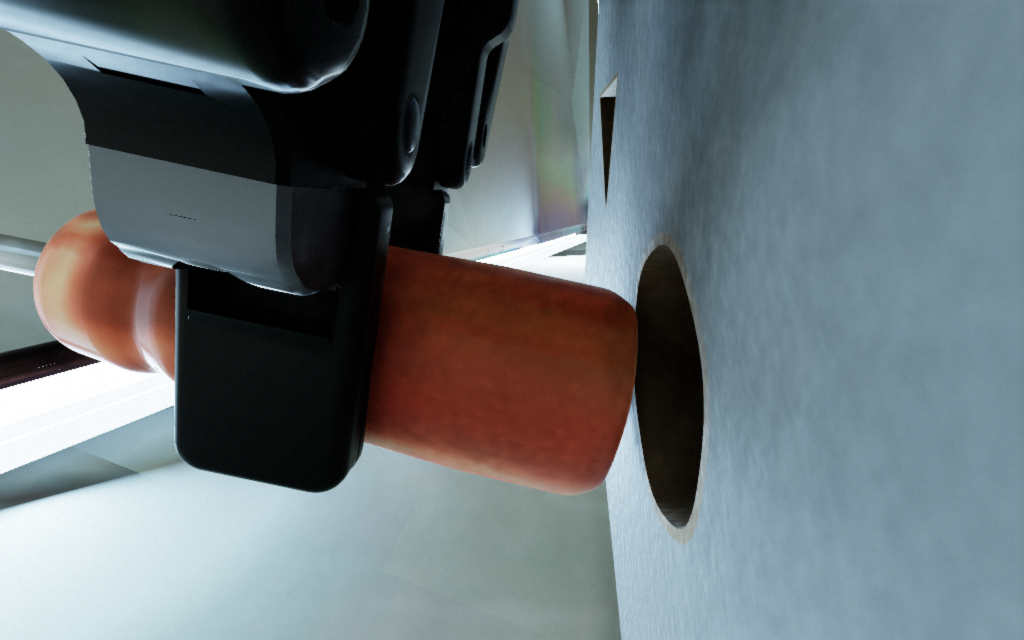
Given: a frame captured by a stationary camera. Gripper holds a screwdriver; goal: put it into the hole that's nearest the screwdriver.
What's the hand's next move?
Swing the screwdriver's rear end 14 degrees down in the image and 5 degrees farther from the camera, pivoting on its leading end. Move the screwdriver 2.0 mm up in the image and 11.7 mm closer to the camera. Then guide it straight in.
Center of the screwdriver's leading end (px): (612, 394)
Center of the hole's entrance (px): (658, 380)
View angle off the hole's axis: 77 degrees
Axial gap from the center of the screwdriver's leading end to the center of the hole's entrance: 4.7 mm
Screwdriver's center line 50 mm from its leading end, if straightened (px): (311, 398)
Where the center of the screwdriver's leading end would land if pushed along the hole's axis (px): (642, 394)
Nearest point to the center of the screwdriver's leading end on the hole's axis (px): (622, 381)
